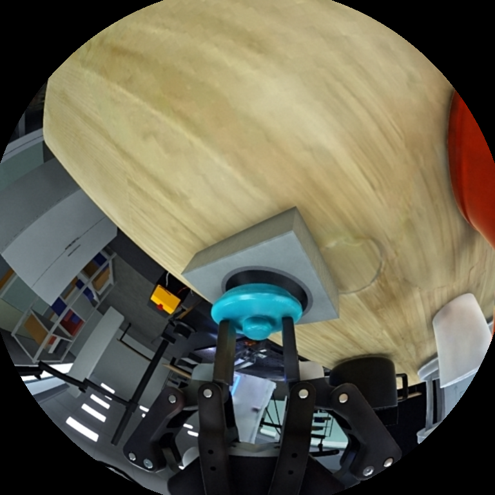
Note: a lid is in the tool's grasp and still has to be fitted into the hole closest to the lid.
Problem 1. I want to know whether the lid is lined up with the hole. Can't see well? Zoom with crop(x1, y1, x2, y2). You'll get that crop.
crop(160, 220, 350, 410)
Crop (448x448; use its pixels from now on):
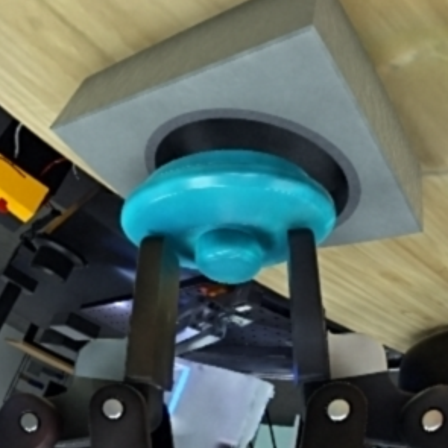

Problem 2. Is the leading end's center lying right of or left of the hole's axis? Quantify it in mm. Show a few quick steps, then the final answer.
Leading end at (227, 199), hole at (248, 187)
Gap along the axis ≈ 6.8 mm
Pushed straight in, it lands at (233, 179)
Its miss has a component of 16.3 px left
Scale that way ≈ 3.46 px/mm
Offset = 16.3 / 3.46 = 4.7 mm
Final answer: left, 4.7 mm

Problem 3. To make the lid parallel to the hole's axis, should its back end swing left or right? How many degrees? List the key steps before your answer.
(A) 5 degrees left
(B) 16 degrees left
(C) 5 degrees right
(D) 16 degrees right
Leading end at (227, 199)
20 mm back along its center line: (228, 265)
If it were straight, that would be at (207, 261)
The difference has a component of 21.3 px right
At about 3.96 px/mm, that's 21.3 / 3.96 = 5.4 mm
Its back end leans asin(5.4 / 20) = 16° that way, so its leading end points left
Final answer: B

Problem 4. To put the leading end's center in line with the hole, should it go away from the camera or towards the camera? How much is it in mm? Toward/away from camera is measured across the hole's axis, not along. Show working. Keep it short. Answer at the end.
Leading end at (227, 199), hole at (248, 187)
Gap along the axis ≈ 6.8 mm
Pushed straight in, it lands at (233, 179)
Its miss has a component of 3.2 px towards the camera
Scale that way ≈ 1.91 px/mm
Offset = 3.2 / 1.91 = 1.7 mm
Final answer: away, 1.7 mm

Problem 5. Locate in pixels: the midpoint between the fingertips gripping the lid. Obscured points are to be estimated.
(229, 247)

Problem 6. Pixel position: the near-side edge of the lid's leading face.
(241, 147)

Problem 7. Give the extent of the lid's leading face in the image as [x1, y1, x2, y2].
[141, 147, 313, 235]

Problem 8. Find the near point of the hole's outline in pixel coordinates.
(268, 122)

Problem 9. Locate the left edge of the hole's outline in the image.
(153, 158)

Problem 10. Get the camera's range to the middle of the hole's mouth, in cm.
12.5 cm

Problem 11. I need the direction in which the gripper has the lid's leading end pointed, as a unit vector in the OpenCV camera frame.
[0.02, -0.66, 0.75]
